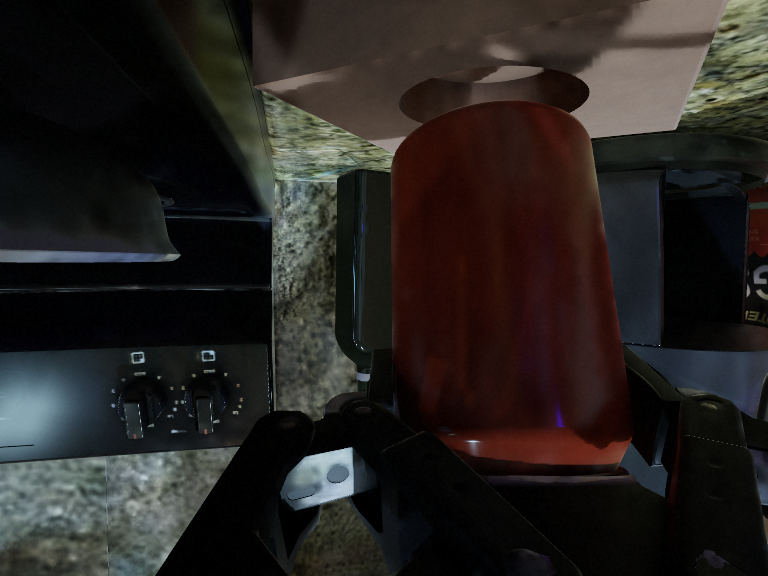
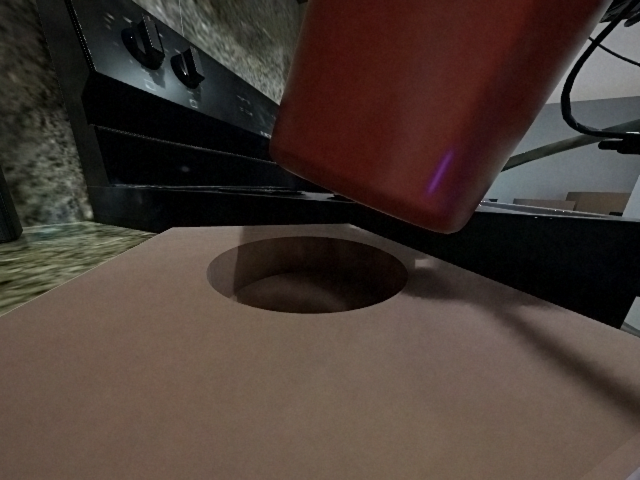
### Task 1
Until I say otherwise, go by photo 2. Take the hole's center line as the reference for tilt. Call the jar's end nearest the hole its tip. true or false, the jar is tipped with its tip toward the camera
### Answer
false
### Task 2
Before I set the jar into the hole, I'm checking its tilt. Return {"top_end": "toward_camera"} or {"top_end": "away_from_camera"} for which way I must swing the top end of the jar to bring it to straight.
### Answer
{"top_end": "away_from_camera"}
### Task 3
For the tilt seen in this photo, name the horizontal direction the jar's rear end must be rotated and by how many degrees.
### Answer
Left, 20°
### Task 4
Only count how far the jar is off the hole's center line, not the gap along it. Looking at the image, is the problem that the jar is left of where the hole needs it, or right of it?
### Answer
It's right of it.
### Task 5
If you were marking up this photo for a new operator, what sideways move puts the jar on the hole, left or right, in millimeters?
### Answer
Left, 17.5 mm
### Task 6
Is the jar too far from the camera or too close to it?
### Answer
Too far from the camera, by 3.1 mm.
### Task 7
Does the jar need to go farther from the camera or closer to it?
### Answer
Closer to the camera, by 3.1 mm.
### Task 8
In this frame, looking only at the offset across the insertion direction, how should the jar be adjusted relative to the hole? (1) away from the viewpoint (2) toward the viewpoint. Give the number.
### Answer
2
